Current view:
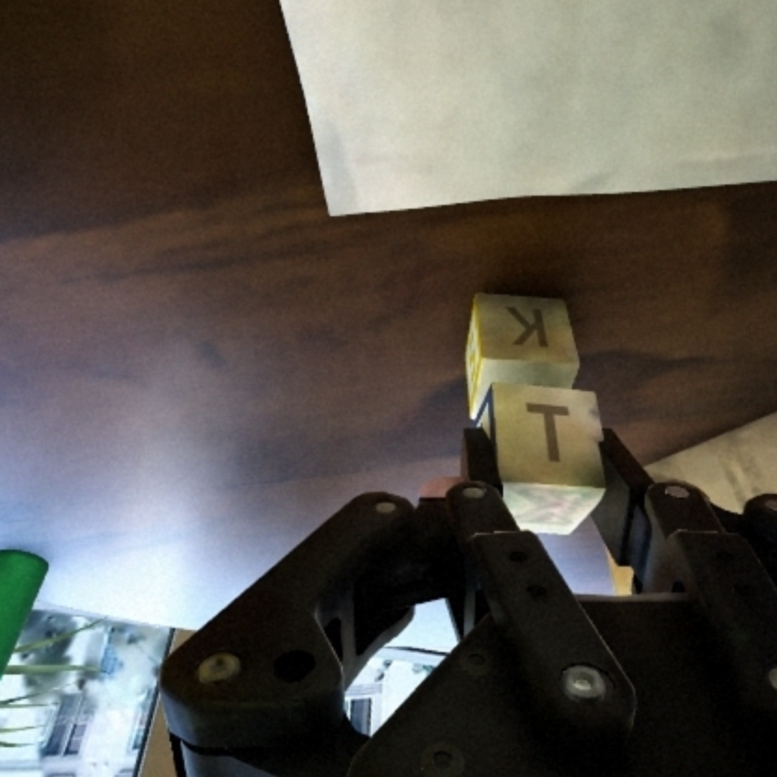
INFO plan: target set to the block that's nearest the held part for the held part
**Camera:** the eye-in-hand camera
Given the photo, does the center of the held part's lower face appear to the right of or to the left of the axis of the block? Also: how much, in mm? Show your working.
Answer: Leading end at [527, 415], block at [522, 394]
Gap along the axis ≈ 10.4 mm
Pushed straight on, it lands at [523, 388]
Its miss has a component of 2.0 px to the right
Scale that way ≈ 3.32 px/mm
Offset = 2.0 / 3.32 = 0.6 mm
Final answer: Right, 0.6 mm

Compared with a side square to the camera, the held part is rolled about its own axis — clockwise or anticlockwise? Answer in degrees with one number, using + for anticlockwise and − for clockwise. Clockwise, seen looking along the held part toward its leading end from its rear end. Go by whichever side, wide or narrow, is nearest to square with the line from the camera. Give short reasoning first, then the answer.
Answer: Across its leading end, its midline runs from [477, 410] to [575, 420]
Square to the camera, that would run from [476, 420] to [579, 409]
So it's rolled about 21° clockwise
Final answer: -21

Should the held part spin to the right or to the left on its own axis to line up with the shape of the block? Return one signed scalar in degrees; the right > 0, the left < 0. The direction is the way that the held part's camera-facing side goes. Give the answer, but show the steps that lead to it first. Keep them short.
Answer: Across its leading end, its midline runs from [477, 410] to [575, 420]
Matched to the block, that would run from [476, 413] to [577, 417]
So it's rolled about 6° to the right
Final answer: -6

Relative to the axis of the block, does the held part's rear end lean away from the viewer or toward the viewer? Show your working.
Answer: If it were straight, the held part would be seen about 51° from end-on
It's seen about 57° from end-on
Its rear end leans 57 - 51 = 6° away from the viewer, so its leading end points toward the viewer
Final answer: Away

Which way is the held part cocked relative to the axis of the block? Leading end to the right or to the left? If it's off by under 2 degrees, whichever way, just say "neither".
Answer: neither

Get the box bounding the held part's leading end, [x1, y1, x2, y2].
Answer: [465, 378, 596, 446]

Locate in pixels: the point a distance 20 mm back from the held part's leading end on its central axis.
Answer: [534, 475]

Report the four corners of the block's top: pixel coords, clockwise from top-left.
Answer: [481, 358], [582, 363], [558, 426], [469, 422]

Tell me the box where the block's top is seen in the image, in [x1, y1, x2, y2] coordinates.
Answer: [469, 358, 582, 426]

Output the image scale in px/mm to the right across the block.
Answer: 3.3

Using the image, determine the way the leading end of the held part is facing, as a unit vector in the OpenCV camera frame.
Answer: [-0.01, -0.84, 0.54]

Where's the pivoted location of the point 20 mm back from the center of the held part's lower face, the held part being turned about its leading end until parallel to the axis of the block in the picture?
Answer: [534, 472]
